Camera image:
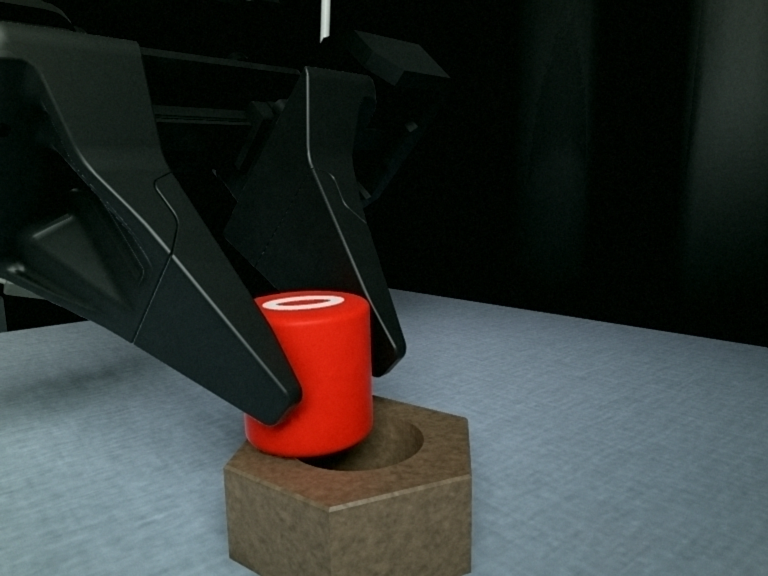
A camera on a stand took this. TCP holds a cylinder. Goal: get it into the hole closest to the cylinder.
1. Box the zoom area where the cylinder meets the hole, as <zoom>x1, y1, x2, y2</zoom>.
<zoom>140, 136, 580, 576</zoom>
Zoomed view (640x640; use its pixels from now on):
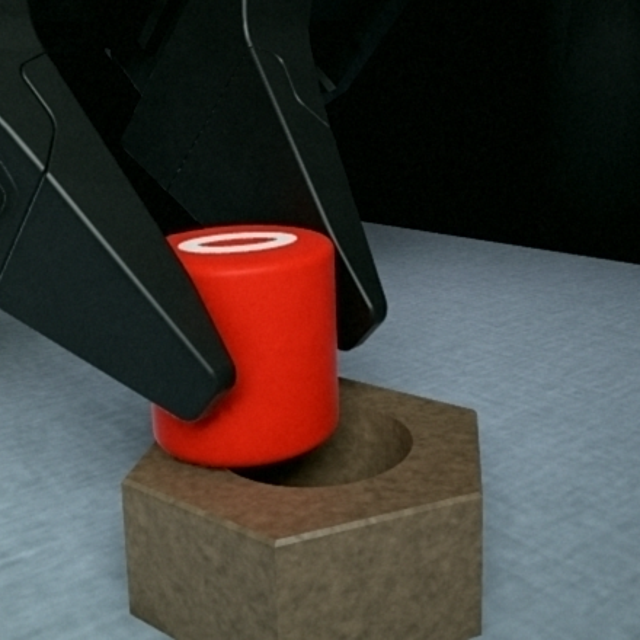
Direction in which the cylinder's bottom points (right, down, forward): [0.02, 0.98, 0.20]
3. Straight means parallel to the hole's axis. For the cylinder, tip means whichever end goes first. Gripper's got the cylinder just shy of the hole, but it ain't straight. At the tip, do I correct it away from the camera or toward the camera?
Toward
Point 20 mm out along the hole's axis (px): (311, 312)
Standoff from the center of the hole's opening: 0.9 mm
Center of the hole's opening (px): (314, 440)
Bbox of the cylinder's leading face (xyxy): [154, 390, 339, 471]
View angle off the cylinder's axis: 65°
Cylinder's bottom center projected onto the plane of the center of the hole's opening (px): (248, 431)
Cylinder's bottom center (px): (247, 426)
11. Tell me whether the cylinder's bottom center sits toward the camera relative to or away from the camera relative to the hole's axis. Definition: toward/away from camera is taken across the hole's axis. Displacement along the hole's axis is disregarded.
Away
